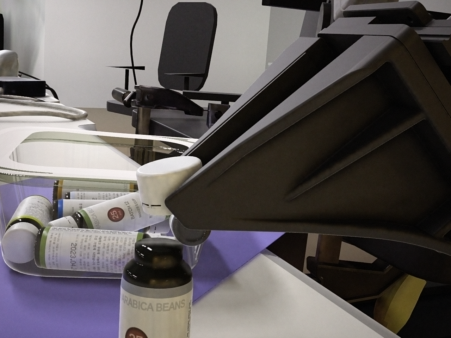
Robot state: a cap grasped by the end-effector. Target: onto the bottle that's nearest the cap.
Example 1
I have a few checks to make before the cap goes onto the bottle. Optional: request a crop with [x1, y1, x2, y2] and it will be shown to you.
[100, 130, 250, 280]
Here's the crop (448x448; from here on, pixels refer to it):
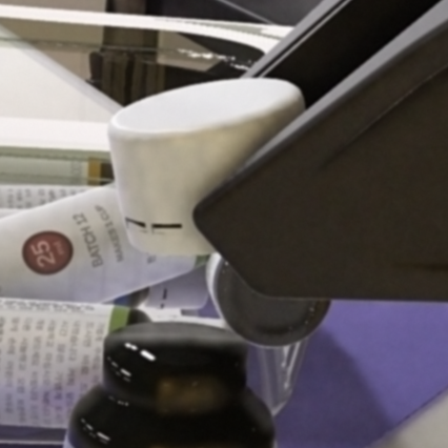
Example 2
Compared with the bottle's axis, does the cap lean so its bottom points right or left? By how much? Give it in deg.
Right, 13.1°
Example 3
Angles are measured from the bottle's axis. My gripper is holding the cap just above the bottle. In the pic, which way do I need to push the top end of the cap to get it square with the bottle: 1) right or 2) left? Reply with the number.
1
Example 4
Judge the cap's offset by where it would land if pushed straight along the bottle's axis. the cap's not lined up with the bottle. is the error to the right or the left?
to the right
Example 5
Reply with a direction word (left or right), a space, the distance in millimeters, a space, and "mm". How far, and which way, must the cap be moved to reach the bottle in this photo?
left 4.6 mm
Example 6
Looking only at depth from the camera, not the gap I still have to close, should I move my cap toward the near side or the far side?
Toward the far side.
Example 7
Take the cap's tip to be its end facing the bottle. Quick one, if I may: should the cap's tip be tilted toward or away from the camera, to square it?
Toward
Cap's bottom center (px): (225, 222)
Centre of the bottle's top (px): (176, 343)
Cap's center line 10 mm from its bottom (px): (208, 134)
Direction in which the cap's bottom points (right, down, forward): [0.15, 0.96, 0.25]
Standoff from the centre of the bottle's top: 14.6 mm
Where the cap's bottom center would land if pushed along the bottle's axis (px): (217, 351)
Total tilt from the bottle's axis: 13.4°
